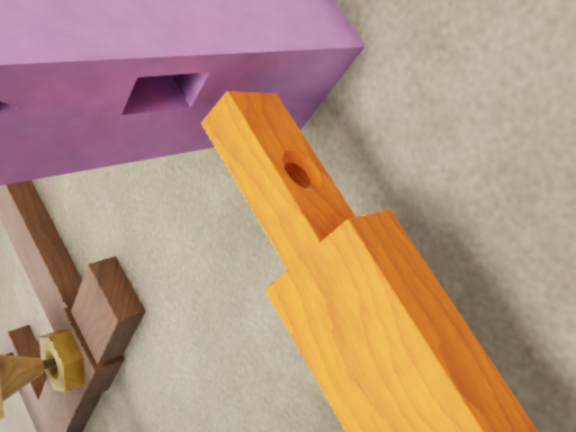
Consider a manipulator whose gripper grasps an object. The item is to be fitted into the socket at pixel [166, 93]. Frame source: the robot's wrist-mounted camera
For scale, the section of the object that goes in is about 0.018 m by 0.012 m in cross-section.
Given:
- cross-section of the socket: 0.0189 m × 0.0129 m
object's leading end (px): (239, 107)
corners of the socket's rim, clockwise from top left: (137, 77), (210, 72), (191, 106), (121, 115)
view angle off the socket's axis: 58°
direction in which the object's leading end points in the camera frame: [-0.52, -0.81, 0.27]
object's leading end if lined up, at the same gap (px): (179, 116)
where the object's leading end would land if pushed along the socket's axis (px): (226, 85)
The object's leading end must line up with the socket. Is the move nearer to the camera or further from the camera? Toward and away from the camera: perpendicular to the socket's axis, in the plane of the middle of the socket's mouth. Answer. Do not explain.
nearer
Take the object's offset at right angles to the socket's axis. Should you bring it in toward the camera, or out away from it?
In toward the camera
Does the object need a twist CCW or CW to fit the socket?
It needs an 11° twist CCW.
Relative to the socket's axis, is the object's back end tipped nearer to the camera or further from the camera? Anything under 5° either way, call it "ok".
ok
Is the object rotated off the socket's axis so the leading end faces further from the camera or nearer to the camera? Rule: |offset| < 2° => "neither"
neither
